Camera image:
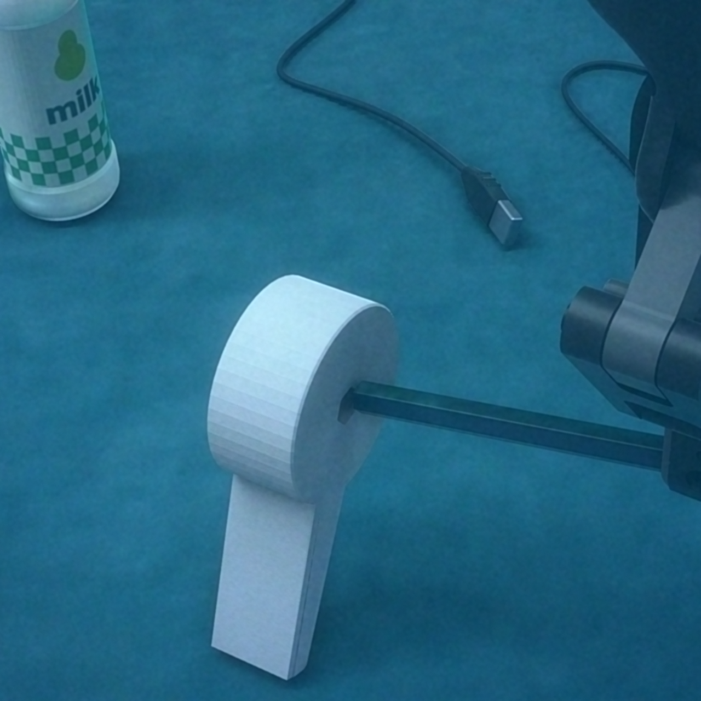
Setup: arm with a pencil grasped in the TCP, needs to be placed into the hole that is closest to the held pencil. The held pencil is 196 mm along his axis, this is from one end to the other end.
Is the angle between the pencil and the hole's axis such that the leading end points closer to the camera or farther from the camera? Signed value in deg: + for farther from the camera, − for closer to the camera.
10
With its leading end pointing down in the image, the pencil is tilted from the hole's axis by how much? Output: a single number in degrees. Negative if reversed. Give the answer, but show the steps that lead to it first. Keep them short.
Leading end at (361, 396)
50 mm back along its center line: (540, 430)
If it were straight, that would be at (545, 464)
The difference has a component of 29.9 px up in the image
At about 4.3 px/mm, that's 29.9 / 4.3 = 7.0 mm
Its back end leans asin(7.0 / 50) = 8° that way, so its leading end points down in the image
=> 8
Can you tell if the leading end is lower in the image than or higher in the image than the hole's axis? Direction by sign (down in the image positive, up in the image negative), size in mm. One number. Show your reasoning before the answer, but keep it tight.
Leading end at (361, 396), hole at (348, 405)
Gap along the axis ≈ 2.2 mm
Pushed straight in, it lands at (353, 393)
Its miss has a component of 12.5 px up in the image
Scale that way ≈ 4.06 px/mm
Offset = 12.5 / 4.06 = 3.1 mm
=> -3.1
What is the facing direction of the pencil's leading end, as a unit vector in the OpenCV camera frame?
[-0.82, -0.14, 0.55]
